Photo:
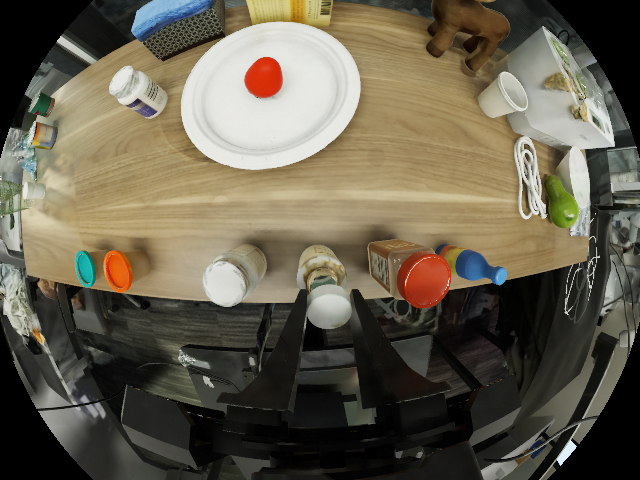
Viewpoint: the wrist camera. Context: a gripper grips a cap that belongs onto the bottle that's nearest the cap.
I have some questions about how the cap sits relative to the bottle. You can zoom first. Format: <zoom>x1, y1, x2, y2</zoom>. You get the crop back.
<zoom>280, 250, 380, 350</zoom>
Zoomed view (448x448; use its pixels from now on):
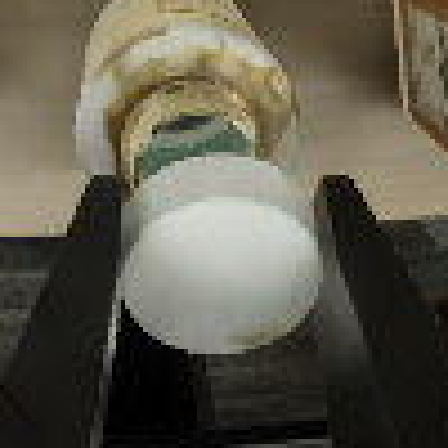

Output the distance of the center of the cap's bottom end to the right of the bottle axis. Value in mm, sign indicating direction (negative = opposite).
0.3

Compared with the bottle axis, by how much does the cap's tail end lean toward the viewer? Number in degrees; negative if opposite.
-13.5

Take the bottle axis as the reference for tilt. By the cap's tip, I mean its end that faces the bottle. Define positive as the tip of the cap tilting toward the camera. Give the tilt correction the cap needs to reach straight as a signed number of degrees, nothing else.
-13.5

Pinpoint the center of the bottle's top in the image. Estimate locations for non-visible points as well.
(198, 172)

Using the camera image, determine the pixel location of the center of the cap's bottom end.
(216, 235)

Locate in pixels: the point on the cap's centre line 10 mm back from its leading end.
(221, 280)

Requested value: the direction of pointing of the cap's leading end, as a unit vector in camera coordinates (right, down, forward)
[-0.04, -0.35, 0.94]

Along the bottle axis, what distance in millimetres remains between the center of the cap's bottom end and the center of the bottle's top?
28.0 mm

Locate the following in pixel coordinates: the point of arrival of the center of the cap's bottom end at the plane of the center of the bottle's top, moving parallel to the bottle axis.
(200, 172)

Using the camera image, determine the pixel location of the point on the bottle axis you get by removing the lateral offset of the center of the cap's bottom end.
(214, 235)

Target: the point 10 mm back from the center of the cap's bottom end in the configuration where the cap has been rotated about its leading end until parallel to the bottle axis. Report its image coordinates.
(223, 264)

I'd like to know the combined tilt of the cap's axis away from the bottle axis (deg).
14.1
